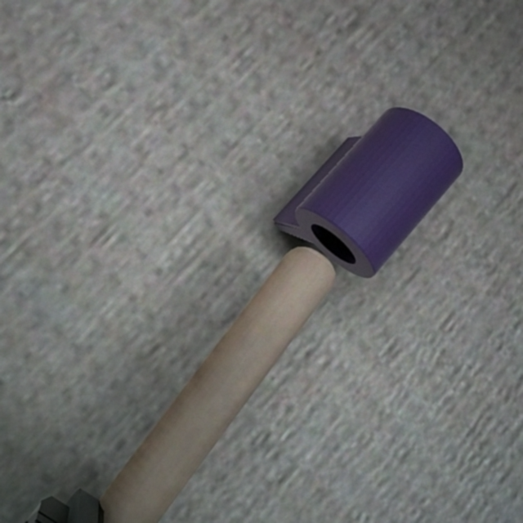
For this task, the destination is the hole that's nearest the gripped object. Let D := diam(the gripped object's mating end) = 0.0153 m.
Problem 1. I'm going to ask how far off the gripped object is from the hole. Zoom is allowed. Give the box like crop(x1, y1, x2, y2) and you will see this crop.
crop(200, 190, 440, 430)
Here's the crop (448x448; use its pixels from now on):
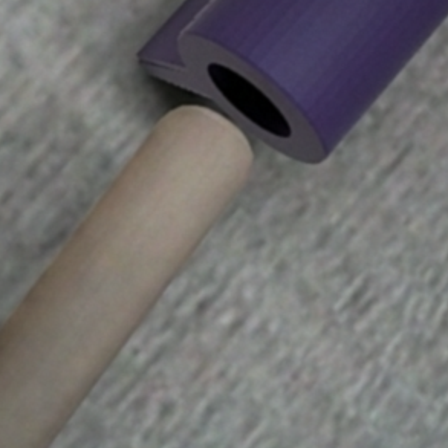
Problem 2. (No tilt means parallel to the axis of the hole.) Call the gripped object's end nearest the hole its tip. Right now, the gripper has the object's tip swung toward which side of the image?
Left
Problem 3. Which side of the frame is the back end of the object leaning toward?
Right
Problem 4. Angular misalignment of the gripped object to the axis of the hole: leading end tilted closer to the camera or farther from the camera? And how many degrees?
0°
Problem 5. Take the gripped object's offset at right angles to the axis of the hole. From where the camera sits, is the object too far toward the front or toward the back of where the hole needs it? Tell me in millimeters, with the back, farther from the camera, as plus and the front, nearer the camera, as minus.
-9 mm
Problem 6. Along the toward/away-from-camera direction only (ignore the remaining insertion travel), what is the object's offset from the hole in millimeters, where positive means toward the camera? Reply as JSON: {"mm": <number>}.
{"mm": 9}
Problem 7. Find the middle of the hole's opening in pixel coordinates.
x=248, y=100
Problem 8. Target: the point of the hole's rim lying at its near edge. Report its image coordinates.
x=259, y=89
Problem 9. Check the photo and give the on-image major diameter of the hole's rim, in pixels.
108
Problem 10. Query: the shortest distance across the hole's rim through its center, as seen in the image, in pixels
30
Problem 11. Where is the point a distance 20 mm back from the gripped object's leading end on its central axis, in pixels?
x=140, y=237
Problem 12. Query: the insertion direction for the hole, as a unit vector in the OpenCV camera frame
[0.66, -0.73, 0.17]
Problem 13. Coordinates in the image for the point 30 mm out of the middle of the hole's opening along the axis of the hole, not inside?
x=118, y=248
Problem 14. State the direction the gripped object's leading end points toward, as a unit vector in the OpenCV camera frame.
[0.59, -0.79, 0.17]
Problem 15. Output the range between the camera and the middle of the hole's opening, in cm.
16.0 cm
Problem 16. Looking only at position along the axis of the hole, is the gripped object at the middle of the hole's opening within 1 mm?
no
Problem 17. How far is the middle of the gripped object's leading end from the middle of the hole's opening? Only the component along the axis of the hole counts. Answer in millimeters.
8 mm
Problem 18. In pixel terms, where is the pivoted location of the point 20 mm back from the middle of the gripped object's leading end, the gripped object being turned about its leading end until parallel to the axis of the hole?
x=130, y=229
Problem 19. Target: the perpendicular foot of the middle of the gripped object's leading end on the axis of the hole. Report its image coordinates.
x=215, y=137
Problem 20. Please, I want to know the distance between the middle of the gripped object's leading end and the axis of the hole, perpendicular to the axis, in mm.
9
